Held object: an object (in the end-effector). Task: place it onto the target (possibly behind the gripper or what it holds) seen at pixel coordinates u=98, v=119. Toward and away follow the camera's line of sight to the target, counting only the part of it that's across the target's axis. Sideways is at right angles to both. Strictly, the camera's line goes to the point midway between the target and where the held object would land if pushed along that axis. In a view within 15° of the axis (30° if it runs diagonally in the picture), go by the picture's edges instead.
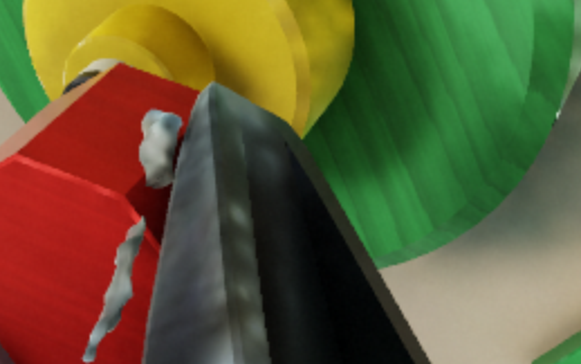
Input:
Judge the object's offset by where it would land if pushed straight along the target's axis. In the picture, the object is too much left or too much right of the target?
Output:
Too much right
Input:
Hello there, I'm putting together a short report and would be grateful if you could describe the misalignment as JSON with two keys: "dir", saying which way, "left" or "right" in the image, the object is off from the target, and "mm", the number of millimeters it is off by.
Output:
{"dir": "right", "mm": 7}
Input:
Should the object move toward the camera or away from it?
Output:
away
